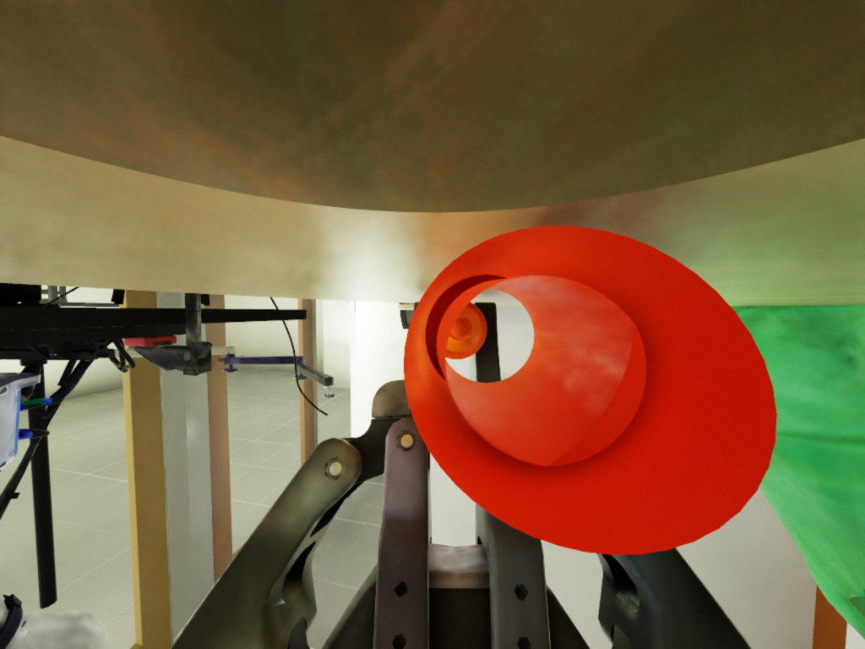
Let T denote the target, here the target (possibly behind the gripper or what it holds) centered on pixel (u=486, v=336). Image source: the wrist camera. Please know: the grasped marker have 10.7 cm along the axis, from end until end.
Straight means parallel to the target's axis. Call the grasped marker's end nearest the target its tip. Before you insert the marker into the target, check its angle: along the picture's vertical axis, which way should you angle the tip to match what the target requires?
Down

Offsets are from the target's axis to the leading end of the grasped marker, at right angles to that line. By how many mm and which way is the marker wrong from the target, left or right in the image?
2 mm left

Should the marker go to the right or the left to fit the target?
It should go to the right.
